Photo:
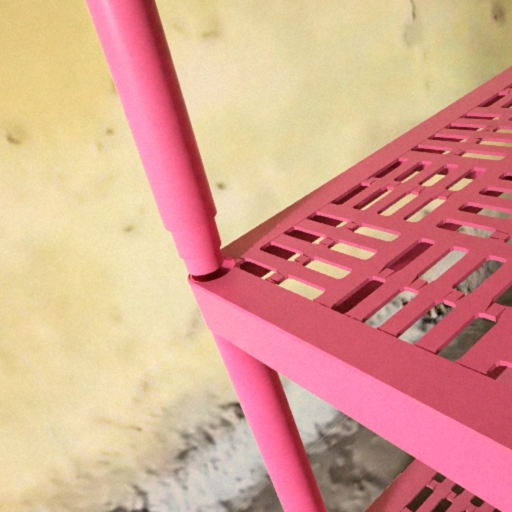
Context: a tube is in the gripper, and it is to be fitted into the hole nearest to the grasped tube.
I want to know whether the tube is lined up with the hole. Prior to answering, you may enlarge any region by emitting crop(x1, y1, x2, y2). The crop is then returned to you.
crop(90, 120, 300, 330)
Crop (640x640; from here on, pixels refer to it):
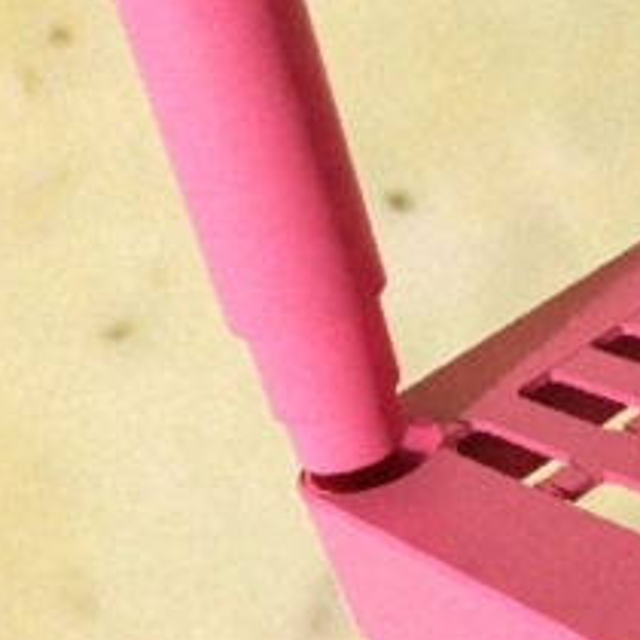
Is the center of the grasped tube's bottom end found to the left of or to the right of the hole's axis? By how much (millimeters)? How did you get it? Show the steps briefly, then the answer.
Leading end at (351, 441), hole at (375, 454)
Gap along the axis ≈ 3.7 mm
Pushed straight in, it lands at (358, 461)
Its miss has a component of 17.9 px left
Scale that way ≈ 6.49 px/mm
Offset = 17.9 / 6.49 = 2.8 mm
Answer: 2.8 mm left
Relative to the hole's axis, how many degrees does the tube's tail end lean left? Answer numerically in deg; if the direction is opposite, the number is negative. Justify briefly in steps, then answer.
Leading end at (351, 441)
50 mm back along its center line: (254, 139)
If it were straight, that would be at (235, 145)
The difference has a component of 19.4 px right
At about 7.18 px/mm, that's 19.4 / 7.18 = 2.7 mm
Its tail end leans asin(2.7 / 50) = 3° that way, so its leading end points left
Answer: -3
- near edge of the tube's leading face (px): (360, 467)
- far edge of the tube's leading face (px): (341, 417)
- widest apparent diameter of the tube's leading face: 117 px
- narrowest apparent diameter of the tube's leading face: 54 px
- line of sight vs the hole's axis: 62°
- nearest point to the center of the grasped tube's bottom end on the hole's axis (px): (367, 434)
